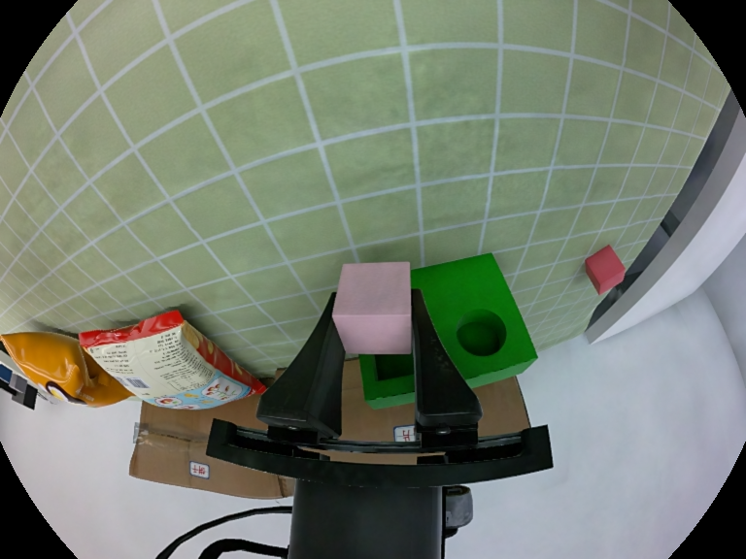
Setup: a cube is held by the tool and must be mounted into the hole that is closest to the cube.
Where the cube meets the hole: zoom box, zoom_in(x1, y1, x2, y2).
zoom_in(300, 230, 470, 400)
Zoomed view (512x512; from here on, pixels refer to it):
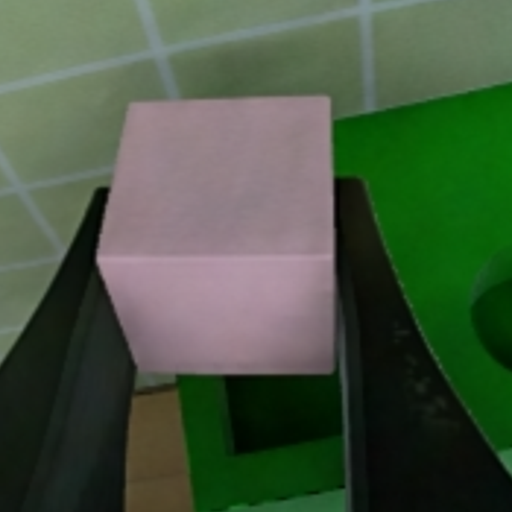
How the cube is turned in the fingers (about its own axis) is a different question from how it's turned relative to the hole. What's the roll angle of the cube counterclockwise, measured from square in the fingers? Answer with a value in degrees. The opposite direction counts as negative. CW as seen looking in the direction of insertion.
-1
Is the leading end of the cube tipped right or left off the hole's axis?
Left
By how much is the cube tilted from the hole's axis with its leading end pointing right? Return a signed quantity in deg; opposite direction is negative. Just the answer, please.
-5
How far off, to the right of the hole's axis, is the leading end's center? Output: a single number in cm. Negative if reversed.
-0.7
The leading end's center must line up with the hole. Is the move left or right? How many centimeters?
Right, 0.7 cm
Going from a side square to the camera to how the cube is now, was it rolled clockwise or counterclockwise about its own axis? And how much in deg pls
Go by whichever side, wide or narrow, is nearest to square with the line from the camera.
Clockwise, 11 degrees
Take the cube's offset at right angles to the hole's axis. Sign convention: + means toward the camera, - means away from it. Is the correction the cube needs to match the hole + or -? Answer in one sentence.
The correction is +.
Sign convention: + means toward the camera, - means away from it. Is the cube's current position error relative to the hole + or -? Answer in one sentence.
The error is -.
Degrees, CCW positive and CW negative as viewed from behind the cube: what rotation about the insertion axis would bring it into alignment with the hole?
11°
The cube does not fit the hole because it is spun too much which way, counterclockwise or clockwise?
clockwise
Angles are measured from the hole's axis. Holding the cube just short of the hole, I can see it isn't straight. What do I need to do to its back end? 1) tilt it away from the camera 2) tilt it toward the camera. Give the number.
2
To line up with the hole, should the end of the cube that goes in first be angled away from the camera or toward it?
away
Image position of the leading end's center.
(240,295)
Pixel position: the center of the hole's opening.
(294,365)
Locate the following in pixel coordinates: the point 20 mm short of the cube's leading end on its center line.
(229,228)
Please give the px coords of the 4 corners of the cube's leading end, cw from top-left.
(160,224), (332,221), (334,375), (138,374)
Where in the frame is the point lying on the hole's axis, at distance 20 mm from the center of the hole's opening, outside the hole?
(286,330)
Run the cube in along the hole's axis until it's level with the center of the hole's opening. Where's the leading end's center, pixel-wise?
(261,357)
